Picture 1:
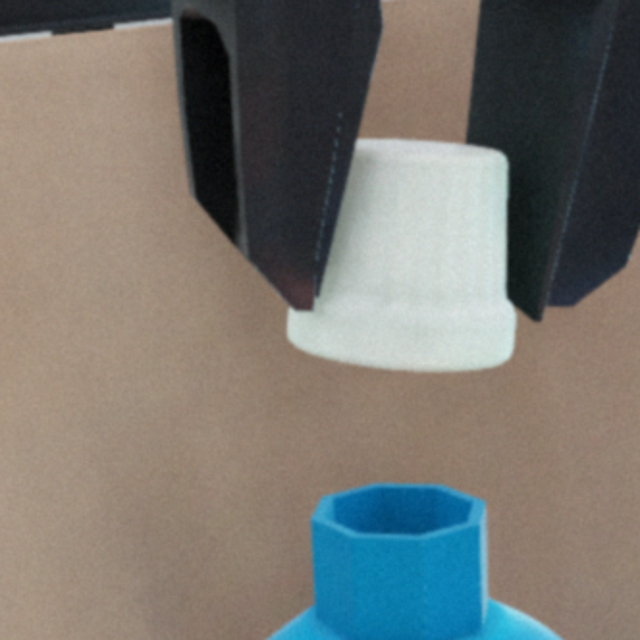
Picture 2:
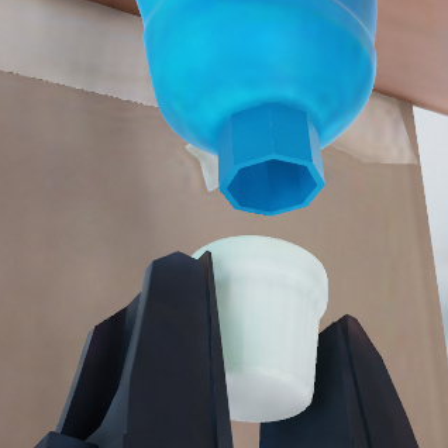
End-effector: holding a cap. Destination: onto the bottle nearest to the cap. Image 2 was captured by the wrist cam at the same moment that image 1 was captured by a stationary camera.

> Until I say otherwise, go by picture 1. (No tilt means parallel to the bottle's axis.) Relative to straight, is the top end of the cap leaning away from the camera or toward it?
It leans 3 degrees away from the camera.

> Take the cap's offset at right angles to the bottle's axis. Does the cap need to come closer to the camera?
Yes.

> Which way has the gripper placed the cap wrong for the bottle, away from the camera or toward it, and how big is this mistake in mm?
Away from the camera, 5 mm.

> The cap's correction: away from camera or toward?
Toward the camera.

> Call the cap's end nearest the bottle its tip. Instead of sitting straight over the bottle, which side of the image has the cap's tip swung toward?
Left
